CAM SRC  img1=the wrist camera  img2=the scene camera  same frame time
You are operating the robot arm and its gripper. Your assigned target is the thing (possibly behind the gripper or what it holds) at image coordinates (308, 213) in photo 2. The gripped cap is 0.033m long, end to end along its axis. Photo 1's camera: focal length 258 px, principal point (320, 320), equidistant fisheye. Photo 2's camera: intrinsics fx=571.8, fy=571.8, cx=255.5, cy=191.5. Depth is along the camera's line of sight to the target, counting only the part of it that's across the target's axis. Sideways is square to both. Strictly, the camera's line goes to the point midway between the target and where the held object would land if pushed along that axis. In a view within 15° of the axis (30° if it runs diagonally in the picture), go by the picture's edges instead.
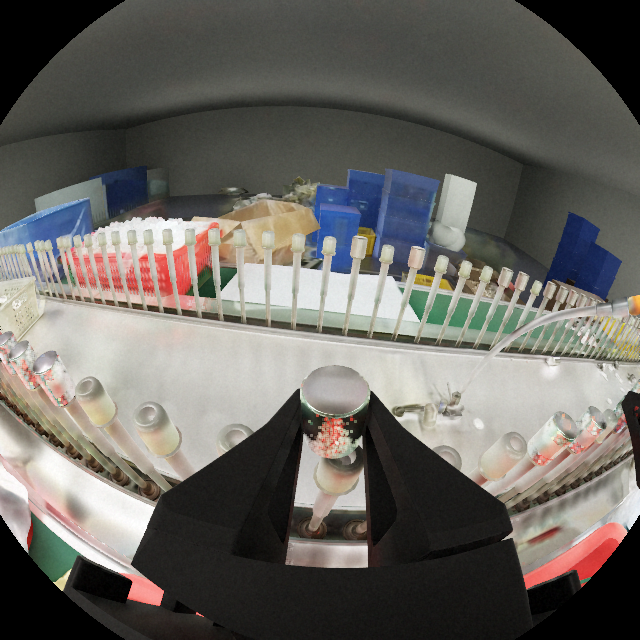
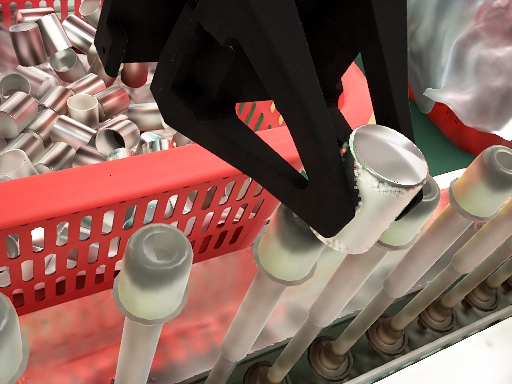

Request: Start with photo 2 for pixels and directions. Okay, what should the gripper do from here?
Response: Tilt the gripped cap's tail end 4° left and 5° toward the camera, pivoting on its lower end. Move the gripped cap 10.5 mm left. Then guide it straight on.
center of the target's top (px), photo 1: (345, 454)
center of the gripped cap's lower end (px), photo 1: (332, 433)
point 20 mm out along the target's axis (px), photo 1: (354, 432)
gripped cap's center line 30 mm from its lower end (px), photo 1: (335, 391)
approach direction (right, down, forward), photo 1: [-0.10, 0.82, 0.57]
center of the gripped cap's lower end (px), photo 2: (341, 221)
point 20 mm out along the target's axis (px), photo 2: (329, 174)
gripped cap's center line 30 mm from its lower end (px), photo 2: (387, 158)
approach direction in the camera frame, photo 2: [-0.24, 0.62, 0.74]
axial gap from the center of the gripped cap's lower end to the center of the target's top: 4.0 mm
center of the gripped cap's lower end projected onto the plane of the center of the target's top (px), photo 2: (336, 228)
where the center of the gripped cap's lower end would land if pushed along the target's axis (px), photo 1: (331, 437)
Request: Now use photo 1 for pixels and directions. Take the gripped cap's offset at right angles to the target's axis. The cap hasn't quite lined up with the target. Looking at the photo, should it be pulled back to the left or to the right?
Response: It should be pulled back to the right.
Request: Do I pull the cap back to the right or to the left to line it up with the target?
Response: right
